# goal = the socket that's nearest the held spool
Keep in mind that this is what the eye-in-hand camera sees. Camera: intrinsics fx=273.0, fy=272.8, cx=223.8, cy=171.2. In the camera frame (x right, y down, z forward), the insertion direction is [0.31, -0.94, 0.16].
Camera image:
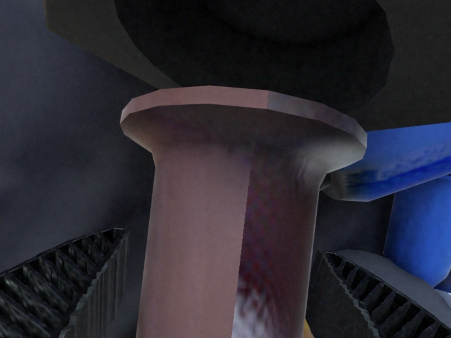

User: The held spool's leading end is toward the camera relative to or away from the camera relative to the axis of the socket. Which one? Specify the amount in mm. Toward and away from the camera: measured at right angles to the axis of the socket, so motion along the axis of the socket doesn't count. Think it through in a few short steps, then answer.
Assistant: Leading end at (240, 139), socket at (243, 61)
Gap along the axis ≈ 18.5 mm
Pushed straight in, it lands at (256, 91)
Its miss has a component of 24.2 px away from the camera
Scale that way ≈ 1.56 px/mm
Offset = 24.2 / 1.56 = 15.5 mm
Answer: away, 15.5 mm
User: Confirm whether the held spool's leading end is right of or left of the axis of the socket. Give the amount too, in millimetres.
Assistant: right, 7.0 mm
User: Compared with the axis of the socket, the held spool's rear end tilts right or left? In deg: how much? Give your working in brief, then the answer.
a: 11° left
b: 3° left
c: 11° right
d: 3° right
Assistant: Leading end at (240, 139)
50 mm back along its center line: (222, 290)
If it were straight, that would be at (192, 284)
The difference has a component of 30.3 px right
At about 3.14 px/mm, that's 30.3 / 3.14 = 9.6 mm
Its rear end leans asin(9.6 / 50) = 11° that way, so its leading end points left
Answer: c
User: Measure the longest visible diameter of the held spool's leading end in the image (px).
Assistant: 245 px
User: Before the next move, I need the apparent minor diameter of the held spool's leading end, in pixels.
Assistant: 73 px
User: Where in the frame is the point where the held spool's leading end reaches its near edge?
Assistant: (264, 89)
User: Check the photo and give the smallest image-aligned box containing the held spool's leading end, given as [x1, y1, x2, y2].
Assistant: [122, 87, 365, 163]
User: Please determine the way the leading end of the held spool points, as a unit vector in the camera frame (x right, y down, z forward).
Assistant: [0.12, -0.98, 0.15]
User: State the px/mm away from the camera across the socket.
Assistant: 1.9
